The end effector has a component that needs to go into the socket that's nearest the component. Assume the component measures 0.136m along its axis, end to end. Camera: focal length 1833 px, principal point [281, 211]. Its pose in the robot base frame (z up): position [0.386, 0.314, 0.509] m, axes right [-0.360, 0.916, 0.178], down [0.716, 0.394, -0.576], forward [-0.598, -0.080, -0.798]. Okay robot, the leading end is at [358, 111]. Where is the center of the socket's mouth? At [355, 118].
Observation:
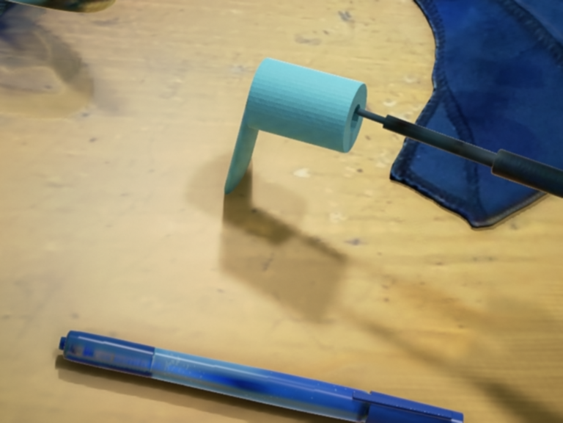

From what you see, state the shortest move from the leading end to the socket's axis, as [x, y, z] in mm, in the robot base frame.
[-1.5, 1.1, -5.0]

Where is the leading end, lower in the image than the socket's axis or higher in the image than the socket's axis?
Higher

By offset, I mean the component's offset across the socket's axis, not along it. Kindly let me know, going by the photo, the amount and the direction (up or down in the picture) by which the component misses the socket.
Up, 2 mm

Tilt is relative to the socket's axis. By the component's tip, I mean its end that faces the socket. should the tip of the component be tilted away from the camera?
yes

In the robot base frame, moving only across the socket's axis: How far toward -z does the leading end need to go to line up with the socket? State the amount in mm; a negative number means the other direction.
5

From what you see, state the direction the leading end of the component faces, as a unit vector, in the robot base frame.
[-0.02, -0.99, -0.12]

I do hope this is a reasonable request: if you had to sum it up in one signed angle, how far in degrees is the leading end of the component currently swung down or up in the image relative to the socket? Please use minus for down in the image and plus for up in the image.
+4°

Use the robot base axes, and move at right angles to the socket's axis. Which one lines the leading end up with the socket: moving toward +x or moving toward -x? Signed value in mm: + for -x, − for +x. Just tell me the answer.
2

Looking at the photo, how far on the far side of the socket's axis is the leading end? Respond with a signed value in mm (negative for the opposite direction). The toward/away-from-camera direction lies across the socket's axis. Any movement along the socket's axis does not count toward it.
-5

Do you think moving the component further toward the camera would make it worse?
Yes

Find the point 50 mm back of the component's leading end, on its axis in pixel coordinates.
[507, 163]

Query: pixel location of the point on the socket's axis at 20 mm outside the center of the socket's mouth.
[414, 134]

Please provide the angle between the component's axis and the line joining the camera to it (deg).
80°

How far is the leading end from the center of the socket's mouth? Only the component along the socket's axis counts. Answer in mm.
2 mm

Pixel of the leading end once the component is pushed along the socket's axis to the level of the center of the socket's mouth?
[353, 110]

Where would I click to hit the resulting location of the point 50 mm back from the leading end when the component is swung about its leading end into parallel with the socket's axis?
[510, 152]
